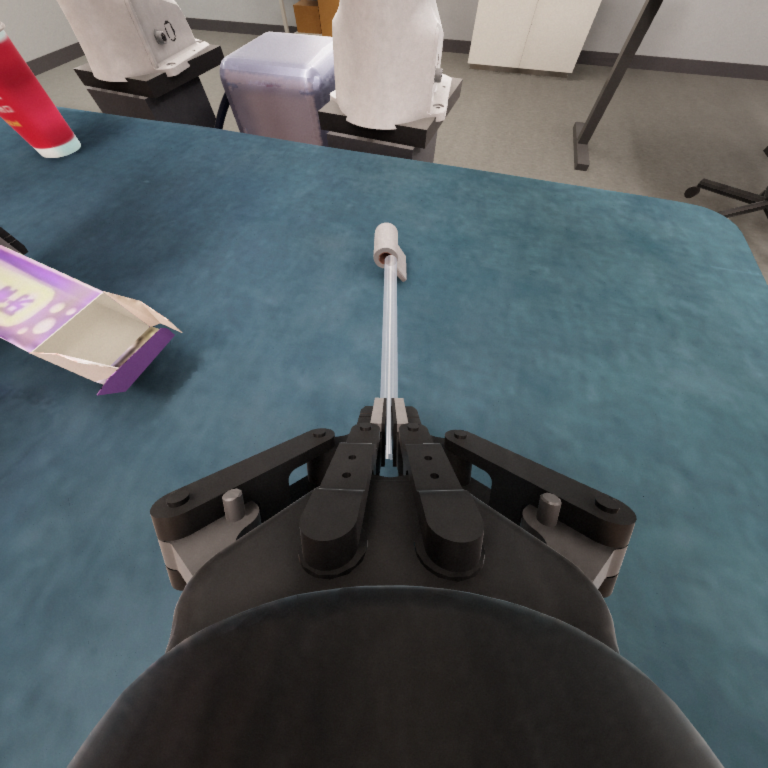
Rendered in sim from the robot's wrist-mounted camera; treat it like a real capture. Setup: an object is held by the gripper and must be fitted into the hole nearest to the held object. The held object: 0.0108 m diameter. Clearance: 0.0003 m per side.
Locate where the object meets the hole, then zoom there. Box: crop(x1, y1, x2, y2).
crop(340, 210, 440, 310)
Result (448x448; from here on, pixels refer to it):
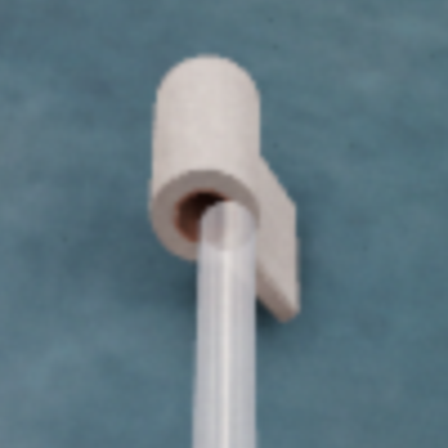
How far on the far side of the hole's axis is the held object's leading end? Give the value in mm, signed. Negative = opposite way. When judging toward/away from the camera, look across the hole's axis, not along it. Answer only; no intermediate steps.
0
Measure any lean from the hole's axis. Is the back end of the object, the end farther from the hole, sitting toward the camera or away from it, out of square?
Toward the camera
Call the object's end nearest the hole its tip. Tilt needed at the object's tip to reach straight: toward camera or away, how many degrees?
Toward, 6°
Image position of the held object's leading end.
(227, 226)
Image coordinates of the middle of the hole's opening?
(204, 217)
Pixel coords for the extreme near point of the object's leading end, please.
(228, 201)
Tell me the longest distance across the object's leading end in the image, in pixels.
54 px
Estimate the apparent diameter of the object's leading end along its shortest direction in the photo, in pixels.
49 px
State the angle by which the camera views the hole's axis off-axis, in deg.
38°
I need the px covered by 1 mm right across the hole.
4.9
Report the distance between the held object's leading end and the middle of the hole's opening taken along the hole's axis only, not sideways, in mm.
2 mm
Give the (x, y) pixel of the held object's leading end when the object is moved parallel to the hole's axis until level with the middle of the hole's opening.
(227, 219)
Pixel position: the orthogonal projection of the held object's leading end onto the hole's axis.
(204, 225)
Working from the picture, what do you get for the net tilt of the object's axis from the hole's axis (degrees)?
6°
